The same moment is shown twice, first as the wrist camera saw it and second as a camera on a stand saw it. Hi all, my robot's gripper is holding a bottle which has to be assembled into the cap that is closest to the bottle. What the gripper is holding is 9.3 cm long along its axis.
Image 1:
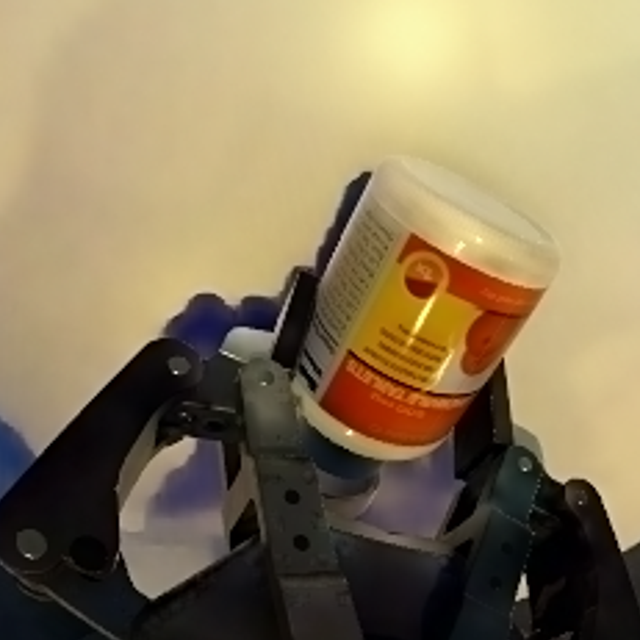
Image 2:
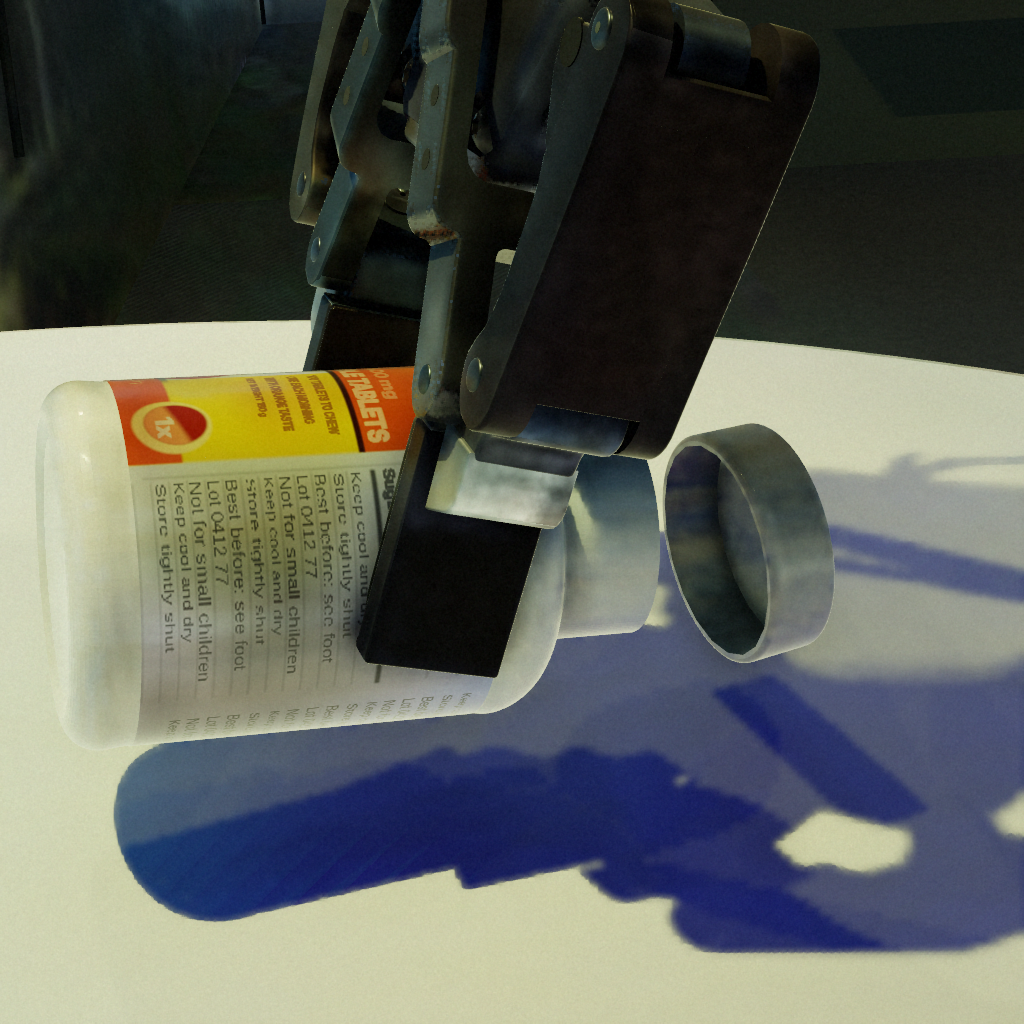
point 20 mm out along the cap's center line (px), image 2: [608, 577]
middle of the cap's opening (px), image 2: [714, 550]
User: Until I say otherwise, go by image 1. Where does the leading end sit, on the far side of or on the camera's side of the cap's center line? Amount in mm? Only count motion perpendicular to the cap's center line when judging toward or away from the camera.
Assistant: 9.7 mm to the camera's side
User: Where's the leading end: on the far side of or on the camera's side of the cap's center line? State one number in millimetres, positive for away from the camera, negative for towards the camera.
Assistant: -9.7
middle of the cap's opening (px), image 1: [329, 462]
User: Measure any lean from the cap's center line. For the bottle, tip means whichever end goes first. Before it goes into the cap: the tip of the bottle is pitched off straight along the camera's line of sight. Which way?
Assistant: Away from the lens
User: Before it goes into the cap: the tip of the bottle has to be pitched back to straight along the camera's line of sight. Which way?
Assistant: Toward the lens
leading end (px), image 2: [621, 527]
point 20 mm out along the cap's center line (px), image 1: [345, 421]
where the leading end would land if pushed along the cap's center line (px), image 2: [718, 503]
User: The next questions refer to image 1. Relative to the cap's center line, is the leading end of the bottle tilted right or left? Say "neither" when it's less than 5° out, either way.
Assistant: left
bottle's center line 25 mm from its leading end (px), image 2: [476, 537]
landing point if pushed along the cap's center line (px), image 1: [323, 477]
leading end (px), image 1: [338, 439]
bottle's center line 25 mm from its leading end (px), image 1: [370, 387]
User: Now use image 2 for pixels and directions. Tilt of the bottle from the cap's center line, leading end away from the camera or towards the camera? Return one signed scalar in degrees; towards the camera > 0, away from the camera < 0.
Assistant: 2.3
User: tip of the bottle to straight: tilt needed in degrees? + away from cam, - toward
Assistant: +2.3°
